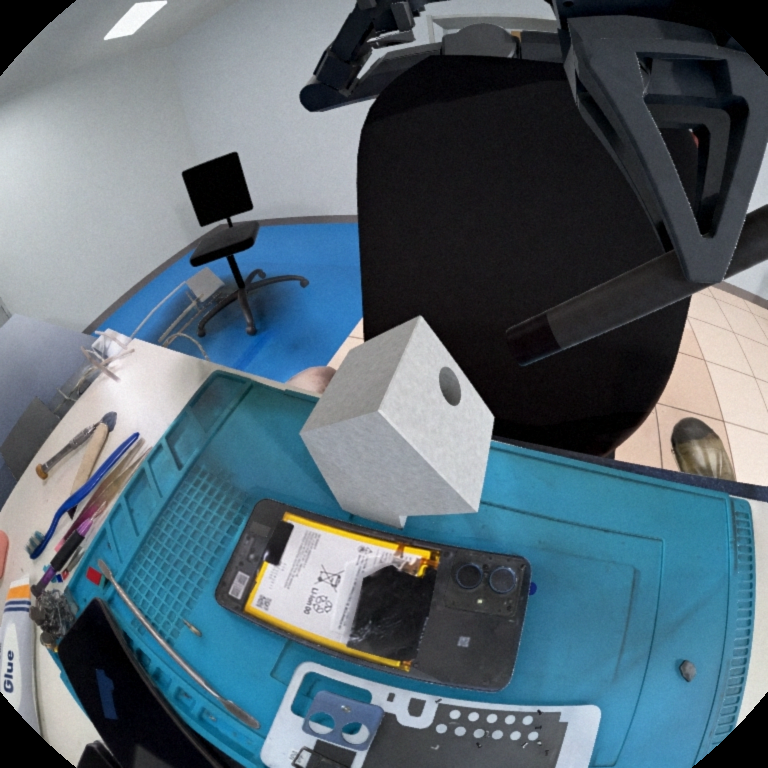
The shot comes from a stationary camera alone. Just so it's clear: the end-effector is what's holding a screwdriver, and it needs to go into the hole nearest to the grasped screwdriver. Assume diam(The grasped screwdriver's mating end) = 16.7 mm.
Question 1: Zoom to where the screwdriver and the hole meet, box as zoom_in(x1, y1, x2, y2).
zoom_in(410, 200, 670, 460)
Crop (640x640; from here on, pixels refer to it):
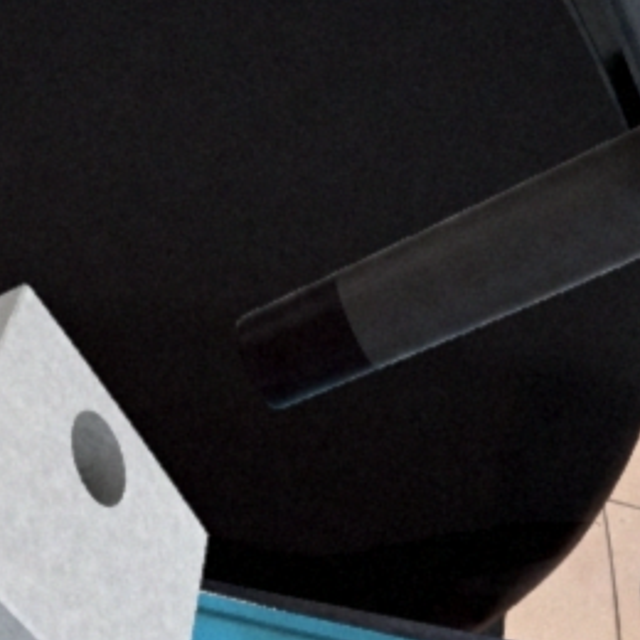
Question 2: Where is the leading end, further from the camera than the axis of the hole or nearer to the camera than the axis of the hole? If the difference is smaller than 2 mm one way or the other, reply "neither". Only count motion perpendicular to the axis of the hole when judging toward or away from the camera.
further
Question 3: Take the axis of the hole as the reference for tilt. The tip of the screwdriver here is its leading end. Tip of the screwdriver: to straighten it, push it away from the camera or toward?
Toward
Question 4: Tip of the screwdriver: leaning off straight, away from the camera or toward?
Away
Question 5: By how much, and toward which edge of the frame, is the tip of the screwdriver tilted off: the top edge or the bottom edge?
4° toward the bottom edge
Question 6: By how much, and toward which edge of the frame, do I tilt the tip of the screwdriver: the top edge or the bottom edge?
4° toward the top edge
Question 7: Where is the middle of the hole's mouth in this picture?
(99, 458)
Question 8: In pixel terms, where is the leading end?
(258, 364)
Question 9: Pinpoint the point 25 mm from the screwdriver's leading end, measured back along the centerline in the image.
(390, 305)
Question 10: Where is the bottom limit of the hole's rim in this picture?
(114, 506)
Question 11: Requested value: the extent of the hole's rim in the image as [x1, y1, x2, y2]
[71, 410, 125, 507]
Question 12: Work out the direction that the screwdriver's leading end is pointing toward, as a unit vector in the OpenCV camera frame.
[-0.68, 0.32, 0.66]
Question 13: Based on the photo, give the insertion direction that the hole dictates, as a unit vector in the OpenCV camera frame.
[-0.73, 0.26, 0.63]
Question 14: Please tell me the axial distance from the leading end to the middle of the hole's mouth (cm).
3.0 cm
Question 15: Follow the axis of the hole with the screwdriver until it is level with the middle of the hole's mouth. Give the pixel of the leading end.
(110, 414)
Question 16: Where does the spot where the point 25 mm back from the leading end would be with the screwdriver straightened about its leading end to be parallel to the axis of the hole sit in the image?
(395, 316)
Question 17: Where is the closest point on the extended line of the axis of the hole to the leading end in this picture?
(255, 408)
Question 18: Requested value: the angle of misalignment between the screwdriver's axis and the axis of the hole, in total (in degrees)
5°
